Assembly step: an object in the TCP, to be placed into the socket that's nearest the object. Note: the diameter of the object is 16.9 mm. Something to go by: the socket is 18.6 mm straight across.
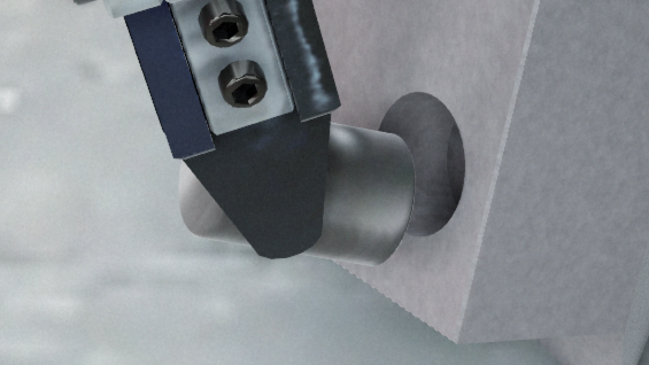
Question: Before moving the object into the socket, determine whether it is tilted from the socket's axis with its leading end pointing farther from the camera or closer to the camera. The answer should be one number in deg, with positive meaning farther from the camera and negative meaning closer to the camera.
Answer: -12
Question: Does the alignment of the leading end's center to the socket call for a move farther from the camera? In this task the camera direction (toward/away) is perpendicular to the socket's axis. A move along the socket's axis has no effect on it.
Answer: Yes
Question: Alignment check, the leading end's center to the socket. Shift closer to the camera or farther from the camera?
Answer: Farther
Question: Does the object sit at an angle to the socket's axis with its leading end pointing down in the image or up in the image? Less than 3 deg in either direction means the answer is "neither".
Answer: Down
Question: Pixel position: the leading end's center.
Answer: (385, 200)
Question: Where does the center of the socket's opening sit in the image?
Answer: (418, 164)
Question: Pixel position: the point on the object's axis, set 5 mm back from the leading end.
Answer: (350, 194)
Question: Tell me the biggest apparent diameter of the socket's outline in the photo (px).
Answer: 145 px
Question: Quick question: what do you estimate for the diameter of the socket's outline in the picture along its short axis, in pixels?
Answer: 91 px
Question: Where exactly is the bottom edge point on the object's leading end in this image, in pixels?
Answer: (376, 267)
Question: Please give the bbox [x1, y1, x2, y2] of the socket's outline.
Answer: [373, 91, 465, 236]
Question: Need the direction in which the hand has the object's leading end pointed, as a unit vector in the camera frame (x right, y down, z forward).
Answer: [0.88, 0.16, 0.45]
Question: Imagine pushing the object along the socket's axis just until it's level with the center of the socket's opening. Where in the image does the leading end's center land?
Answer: (429, 199)
